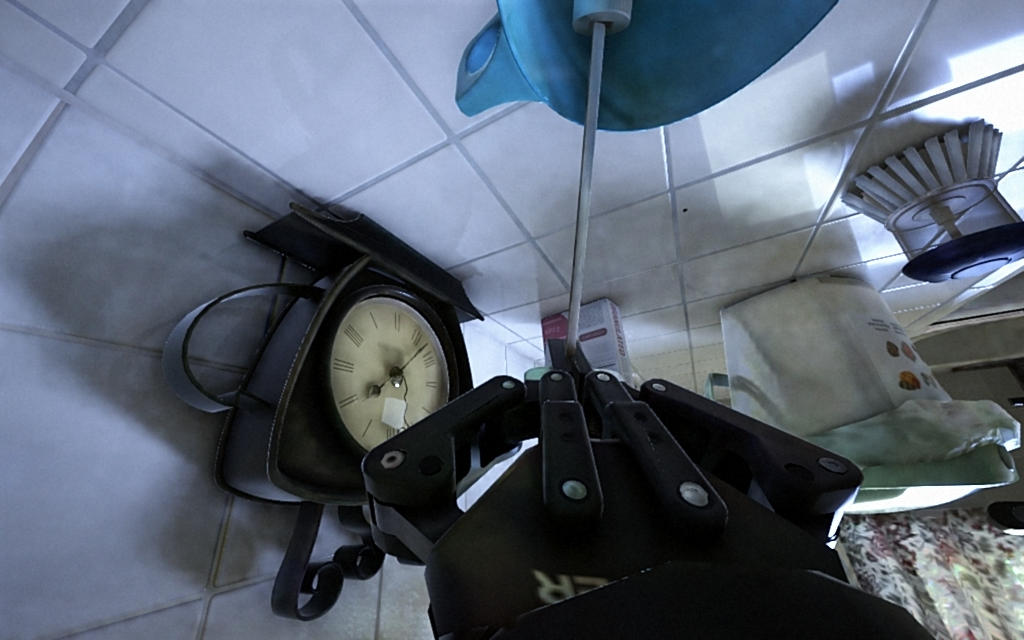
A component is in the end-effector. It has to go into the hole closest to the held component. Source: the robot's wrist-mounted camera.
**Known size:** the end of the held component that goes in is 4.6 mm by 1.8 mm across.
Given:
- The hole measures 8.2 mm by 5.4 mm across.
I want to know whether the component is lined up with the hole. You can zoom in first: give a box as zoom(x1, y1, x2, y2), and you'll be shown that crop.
zoom(500, 0, 660, 160)
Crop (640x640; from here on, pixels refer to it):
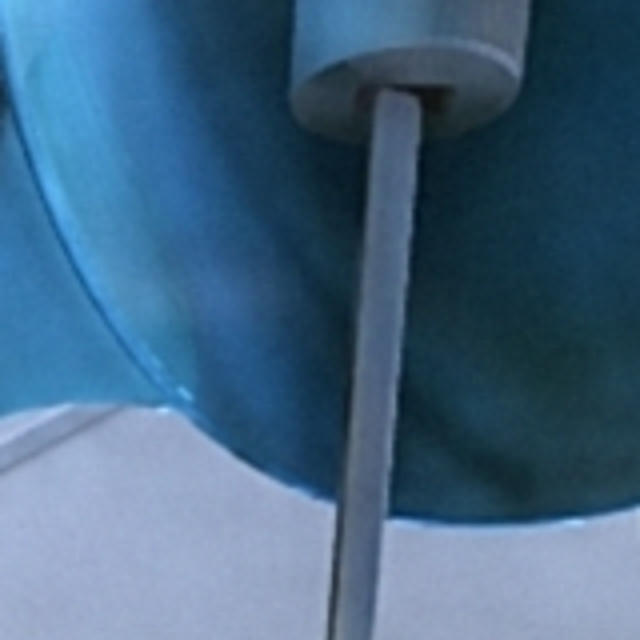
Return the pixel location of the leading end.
(395, 95)
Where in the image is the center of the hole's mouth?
(402, 99)
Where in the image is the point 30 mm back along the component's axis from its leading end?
(357, 508)
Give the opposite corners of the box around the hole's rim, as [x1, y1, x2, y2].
[347, 83, 460, 114]
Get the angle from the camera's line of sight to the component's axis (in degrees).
68.8°
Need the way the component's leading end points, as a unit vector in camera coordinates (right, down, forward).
[0.03, -0.94, -0.33]
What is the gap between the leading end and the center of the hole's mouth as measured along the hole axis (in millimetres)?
1.2 mm
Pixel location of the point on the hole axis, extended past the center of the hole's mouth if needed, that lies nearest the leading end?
(401, 116)
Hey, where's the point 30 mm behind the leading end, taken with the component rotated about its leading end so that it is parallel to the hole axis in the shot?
(358, 509)
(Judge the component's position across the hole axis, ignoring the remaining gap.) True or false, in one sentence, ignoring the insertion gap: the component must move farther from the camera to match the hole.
True, it must move farther from the camera.
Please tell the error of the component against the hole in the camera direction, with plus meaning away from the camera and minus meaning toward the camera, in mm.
-4.1 mm
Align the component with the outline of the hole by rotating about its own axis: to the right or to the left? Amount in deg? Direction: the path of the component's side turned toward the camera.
Unclear from this view: somewhere between 43.0° left and 11.0° left. I'd look again from closer, or from another side.
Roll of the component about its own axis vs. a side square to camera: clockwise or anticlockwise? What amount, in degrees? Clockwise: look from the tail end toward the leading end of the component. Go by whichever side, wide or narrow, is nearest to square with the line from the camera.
Can't tell exactly from this view: somewhere between 48.0° clockwise and 15.0° clockwise. I'd look again from closer, or from another side.
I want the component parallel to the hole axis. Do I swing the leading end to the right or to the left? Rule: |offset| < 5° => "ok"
ok
